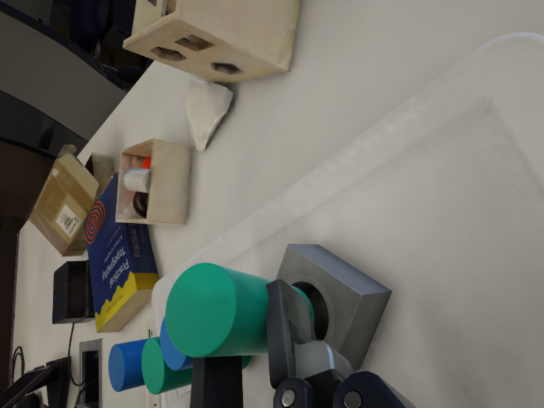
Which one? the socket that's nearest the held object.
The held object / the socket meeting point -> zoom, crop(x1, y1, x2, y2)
crop(110, 108, 410, 408)
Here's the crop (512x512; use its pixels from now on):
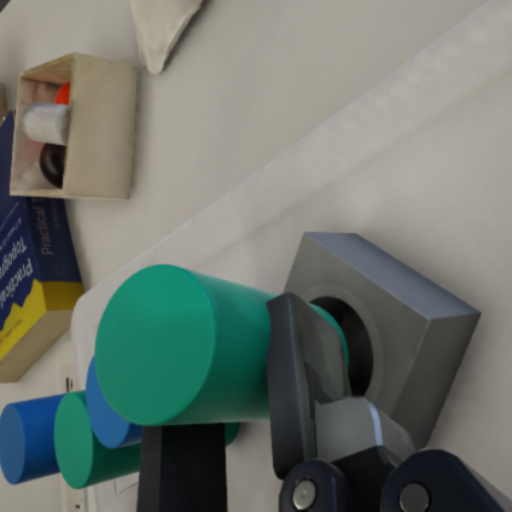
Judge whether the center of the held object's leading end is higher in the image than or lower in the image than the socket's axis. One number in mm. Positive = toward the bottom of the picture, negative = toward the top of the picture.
0
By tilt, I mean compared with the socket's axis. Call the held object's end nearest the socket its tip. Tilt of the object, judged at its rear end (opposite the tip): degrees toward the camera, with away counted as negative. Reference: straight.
19°
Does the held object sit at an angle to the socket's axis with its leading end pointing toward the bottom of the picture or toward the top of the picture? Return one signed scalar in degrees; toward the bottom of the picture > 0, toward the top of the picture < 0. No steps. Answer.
+7
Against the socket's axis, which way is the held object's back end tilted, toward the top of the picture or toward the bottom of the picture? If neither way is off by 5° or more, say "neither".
Up
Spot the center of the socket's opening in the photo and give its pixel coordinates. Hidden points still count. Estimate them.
(329, 352)
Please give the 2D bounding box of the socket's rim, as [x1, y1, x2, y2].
[291, 296, 372, 411]
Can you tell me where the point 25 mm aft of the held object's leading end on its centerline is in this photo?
(247, 353)
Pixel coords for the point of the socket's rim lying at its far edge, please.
(291, 358)
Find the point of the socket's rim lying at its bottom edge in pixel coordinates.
(339, 411)
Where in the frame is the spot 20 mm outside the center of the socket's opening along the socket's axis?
(276, 361)
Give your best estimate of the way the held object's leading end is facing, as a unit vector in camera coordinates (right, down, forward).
[0.50, 0.31, 0.81]
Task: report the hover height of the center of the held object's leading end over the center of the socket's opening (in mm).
12 mm
